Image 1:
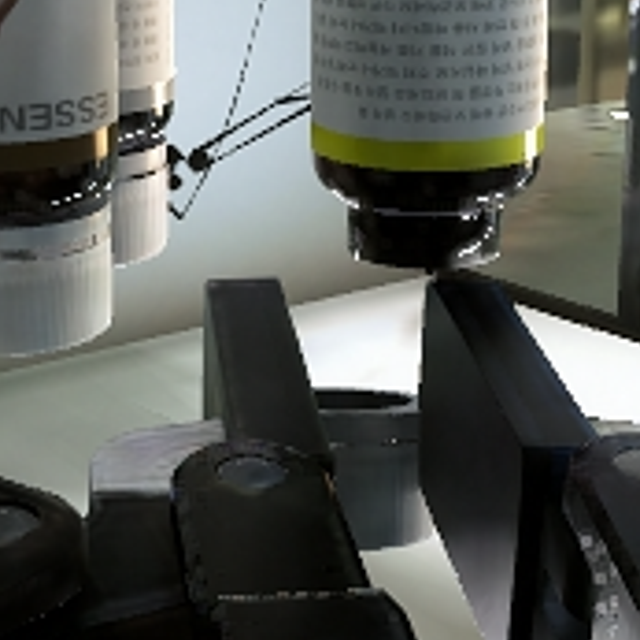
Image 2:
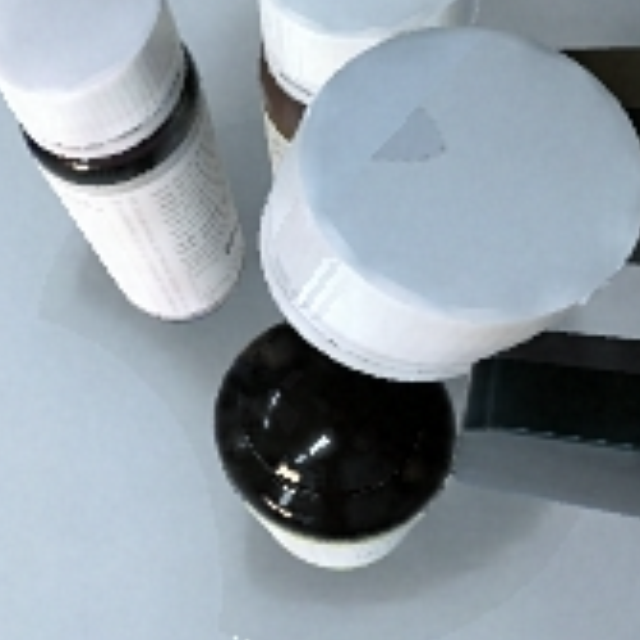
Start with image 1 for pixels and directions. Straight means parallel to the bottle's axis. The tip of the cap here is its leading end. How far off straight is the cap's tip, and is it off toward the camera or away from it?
13°, away from the camera
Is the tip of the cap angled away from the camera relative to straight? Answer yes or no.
yes
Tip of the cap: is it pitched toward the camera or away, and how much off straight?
Away, 13°
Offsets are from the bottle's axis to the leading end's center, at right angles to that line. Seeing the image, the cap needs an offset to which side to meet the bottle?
The right
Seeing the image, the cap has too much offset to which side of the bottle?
The left
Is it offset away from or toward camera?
Toward
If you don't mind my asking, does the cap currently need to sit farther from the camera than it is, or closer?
farther
